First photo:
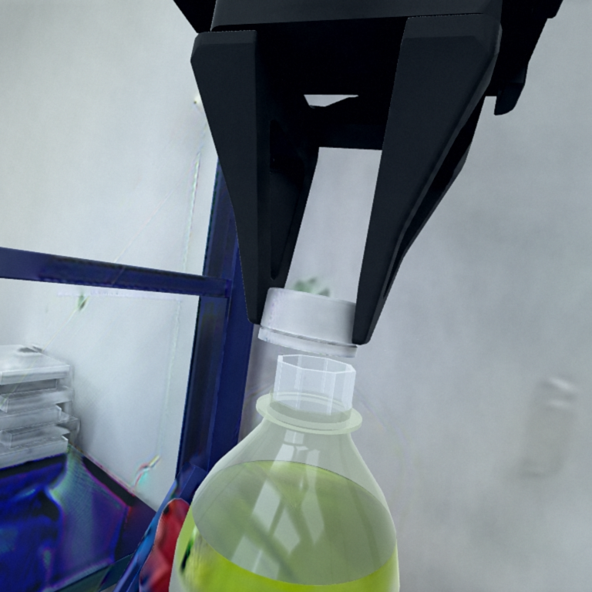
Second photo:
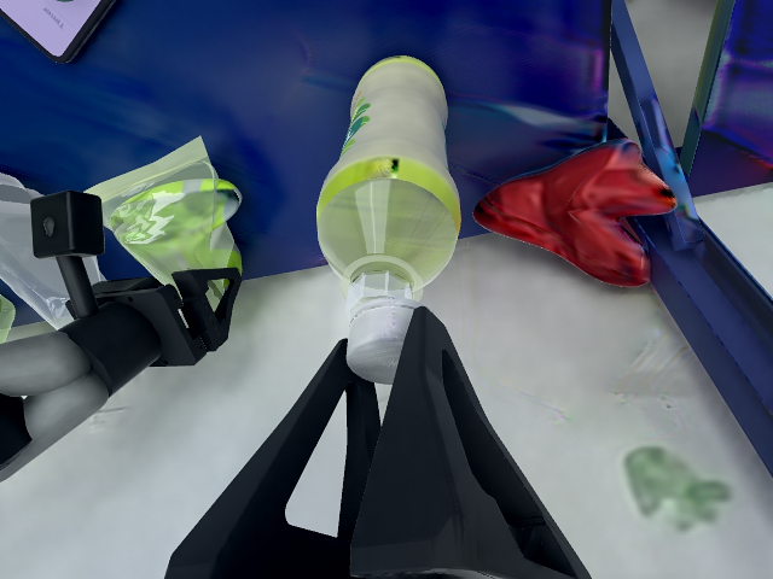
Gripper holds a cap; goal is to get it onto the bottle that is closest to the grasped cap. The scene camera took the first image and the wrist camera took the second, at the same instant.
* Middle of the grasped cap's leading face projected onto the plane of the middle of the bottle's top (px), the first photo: (305, 359)
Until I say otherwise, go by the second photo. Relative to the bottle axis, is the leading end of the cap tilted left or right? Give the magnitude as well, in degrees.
0°
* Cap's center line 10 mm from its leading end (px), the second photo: (392, 349)
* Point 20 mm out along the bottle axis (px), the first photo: (324, 297)
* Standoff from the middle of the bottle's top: 4.0 mm
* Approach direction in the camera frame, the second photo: [0.04, -0.69, 0.72]
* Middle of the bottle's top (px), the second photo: (379, 315)
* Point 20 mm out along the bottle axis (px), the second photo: (375, 361)
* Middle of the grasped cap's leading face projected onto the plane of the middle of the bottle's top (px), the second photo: (394, 316)
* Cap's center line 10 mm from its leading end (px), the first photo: (312, 314)
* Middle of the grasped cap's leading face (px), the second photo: (393, 325)
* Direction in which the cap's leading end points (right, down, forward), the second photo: [0.04, -0.75, 0.66]
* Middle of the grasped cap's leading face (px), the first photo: (306, 346)
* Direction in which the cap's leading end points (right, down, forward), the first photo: [-0.19, 0.98, -0.03]
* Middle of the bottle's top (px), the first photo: (315, 363)
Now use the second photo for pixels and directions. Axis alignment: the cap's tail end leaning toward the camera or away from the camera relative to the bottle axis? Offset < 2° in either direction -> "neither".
Away
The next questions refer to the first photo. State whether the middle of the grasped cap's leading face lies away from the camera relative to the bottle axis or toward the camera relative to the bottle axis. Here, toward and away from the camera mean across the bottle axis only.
Away
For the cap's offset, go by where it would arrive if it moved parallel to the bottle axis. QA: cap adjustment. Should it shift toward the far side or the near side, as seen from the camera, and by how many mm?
Near side, 4.1 mm
